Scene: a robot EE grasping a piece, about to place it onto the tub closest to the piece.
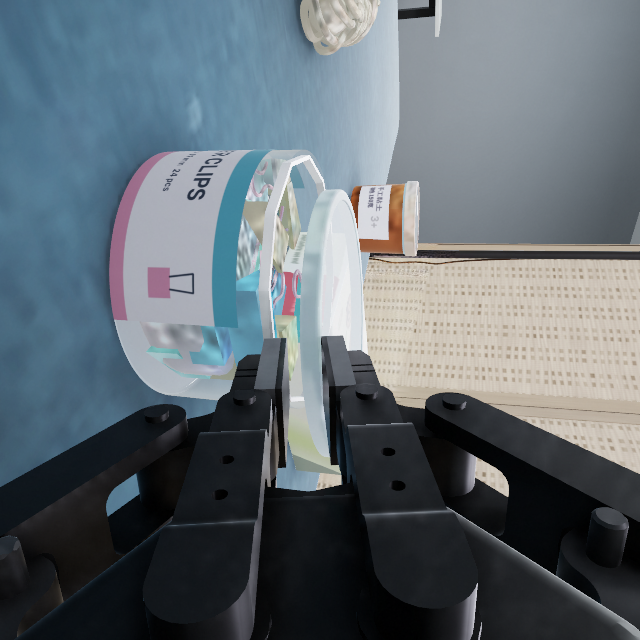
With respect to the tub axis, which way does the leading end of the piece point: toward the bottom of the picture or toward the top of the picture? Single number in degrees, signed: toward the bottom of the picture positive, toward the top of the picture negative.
2

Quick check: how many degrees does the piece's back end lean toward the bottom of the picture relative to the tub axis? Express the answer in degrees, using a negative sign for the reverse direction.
-2

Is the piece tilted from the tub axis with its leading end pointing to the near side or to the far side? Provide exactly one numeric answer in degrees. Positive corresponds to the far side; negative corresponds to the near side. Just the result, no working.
-1

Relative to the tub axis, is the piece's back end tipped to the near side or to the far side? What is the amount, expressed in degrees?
1 deg to the far side

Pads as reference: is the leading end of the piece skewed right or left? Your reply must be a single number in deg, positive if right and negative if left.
-76

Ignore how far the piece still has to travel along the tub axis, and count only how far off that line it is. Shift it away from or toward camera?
Toward
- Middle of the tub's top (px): [308, 283]
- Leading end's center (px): [331, 323]
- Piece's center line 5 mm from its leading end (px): [344, 323]
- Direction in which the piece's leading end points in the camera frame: [-0.98, 0.00, 0.21]
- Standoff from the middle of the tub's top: 9 mm
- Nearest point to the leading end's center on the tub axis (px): [331, 284]
